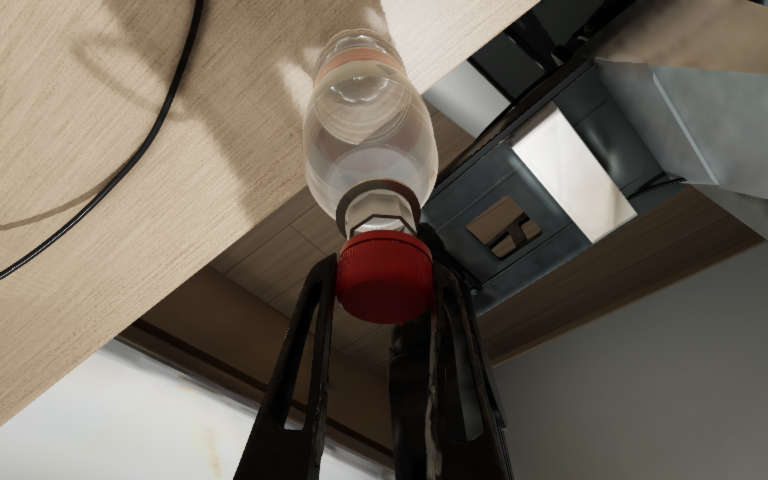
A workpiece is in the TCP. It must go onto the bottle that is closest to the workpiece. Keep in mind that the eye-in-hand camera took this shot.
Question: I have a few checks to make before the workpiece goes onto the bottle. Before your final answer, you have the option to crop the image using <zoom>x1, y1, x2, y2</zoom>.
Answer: <zoom>320, 180, 480, 340</zoom>
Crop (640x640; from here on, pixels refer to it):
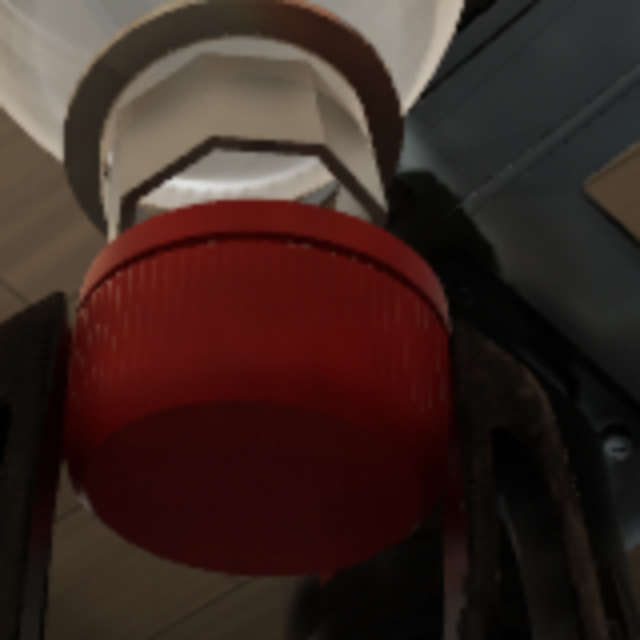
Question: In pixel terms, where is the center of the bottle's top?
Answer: x=248, y=248
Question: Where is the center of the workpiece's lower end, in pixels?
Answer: x=263, y=318
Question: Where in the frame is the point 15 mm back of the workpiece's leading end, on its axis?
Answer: x=253, y=473
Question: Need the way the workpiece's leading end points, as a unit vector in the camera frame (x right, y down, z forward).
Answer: [0.06, -0.77, 0.63]
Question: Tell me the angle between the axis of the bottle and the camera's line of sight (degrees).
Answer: 39 deg
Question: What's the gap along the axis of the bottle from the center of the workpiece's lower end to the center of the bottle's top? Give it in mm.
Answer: 11.8 mm
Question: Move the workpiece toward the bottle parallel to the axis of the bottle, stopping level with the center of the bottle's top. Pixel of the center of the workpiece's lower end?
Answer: x=251, y=231
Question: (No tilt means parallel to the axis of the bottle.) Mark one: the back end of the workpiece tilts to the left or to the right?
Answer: left
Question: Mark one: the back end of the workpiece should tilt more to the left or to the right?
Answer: right
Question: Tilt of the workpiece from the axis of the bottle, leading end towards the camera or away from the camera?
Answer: towards
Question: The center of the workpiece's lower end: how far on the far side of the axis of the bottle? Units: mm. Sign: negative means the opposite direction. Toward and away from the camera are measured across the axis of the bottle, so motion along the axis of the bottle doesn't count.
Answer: -1.8
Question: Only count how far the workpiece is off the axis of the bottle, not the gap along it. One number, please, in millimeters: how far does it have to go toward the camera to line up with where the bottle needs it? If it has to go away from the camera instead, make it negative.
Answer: -1.8 mm
